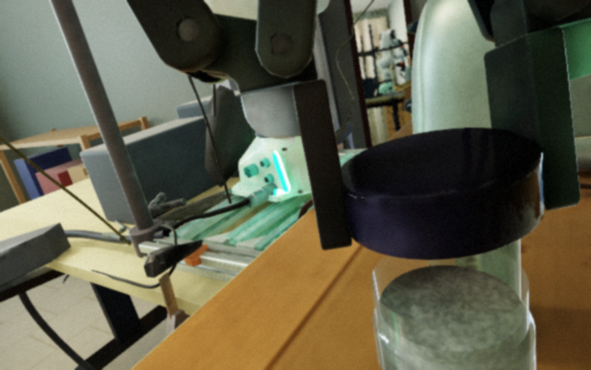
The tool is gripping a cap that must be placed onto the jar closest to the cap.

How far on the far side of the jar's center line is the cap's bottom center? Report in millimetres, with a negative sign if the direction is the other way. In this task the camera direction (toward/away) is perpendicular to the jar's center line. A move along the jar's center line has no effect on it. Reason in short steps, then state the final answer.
Bottom at (436,208), jar at (446,301)
Gap along the axis ≈ 30.6 mm
Pushed straight on, it lands at (445,312)
Its miss has a component of 10.7 px to the near side
Scale that way ≈ 2.4 px/mm
Offset = 10.7 / 2.4 = 4.5 mm
Final answer: -4.5
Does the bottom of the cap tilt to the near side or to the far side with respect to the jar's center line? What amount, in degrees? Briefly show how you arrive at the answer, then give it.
If it were straight, the cap would be seen about 65° from end-on
It's seen about 63° from end-on
Its tail end leans 65 - 63 = 2° to the near side, so its bottom points to the far side
Final answer: Far side, 2°
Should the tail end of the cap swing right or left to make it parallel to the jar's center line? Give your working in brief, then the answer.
Bottom at (436,208)
10 mm back along its center line: (430,169)
If it were straight, that would be at (432,169)
The difference has a component of 2.0 px left
At about 4.56 px/mm, that's 2.0 / 4.56 = 0.4 mm
Its tail end leans asin(0.4 / 10) = 2° that way, so its bottom points right
Final answer: Right
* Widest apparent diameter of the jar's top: 145 px
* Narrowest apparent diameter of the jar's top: 86 px
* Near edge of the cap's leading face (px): (441,260)
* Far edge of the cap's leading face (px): (433,173)
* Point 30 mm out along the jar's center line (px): (437,202)
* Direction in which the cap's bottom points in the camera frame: [0.25, 0.91, 0.34]
